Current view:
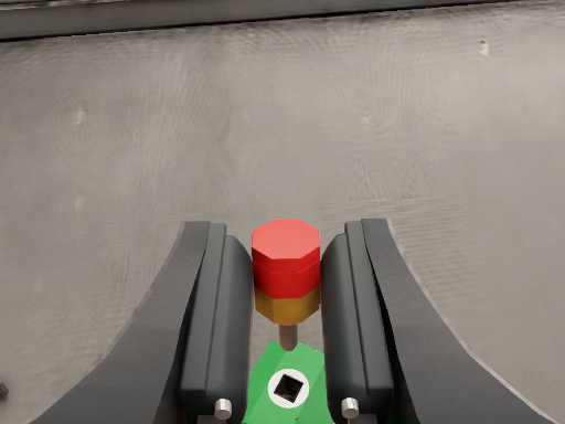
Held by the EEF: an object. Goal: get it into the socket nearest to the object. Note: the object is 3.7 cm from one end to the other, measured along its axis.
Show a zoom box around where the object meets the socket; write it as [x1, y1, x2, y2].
[160, 194, 390, 424]
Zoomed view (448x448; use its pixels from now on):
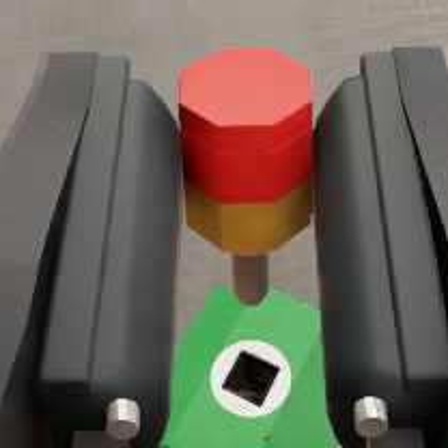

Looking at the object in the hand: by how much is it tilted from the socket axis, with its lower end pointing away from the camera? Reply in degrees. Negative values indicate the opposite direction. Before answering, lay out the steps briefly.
If it were straight, the object would be seen about 29° from end-on
It's seen about 43° from end-on
Its tail end leans 43 - 29 = 14° further from the camera, so its lower end points nearer to the camera
=> -14

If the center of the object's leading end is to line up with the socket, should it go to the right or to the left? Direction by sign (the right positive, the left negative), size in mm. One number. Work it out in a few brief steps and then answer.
Lower end at (251, 298), socket at (251, 377)
Gap along the axis ≈ 30.1 mm
Pushed straight in, it lands at (256, 392)
Its miss has a component of 4.7 px to the right
Scale that way ≈ 6.22 px/mm
Offset = 4.7 / 6.22 = 0.8 mm
=> -0.8

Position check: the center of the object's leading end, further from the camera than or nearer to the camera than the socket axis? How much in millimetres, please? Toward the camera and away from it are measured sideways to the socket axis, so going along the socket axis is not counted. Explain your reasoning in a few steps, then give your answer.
Lower end at (251, 298), socket at (251, 377)
Gap along the axis ≈ 30.1 mm
Pushed straight in, it lands at (256, 392)
Its miss has a component of 15.6 px nearer to the camera
Scale that way ≈ 5.93 px/mm
Offset = 15.6 / 5.93 = 2.6 mm
=> 2.6 mm nearer

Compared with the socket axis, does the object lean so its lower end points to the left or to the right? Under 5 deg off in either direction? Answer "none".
none

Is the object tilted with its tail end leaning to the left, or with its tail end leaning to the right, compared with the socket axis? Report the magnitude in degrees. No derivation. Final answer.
1 deg right

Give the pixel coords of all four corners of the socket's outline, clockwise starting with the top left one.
(242, 351), (278, 369), (259, 404), (223, 386)

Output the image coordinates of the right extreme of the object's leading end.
(267, 297)

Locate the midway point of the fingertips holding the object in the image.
(246, 116)

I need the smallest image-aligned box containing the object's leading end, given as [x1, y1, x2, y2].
[234, 286, 267, 310]

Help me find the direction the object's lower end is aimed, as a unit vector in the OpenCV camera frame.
[0.03, 0.83, 0.55]

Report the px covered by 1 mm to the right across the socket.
6.2

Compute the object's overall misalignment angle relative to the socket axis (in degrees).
14
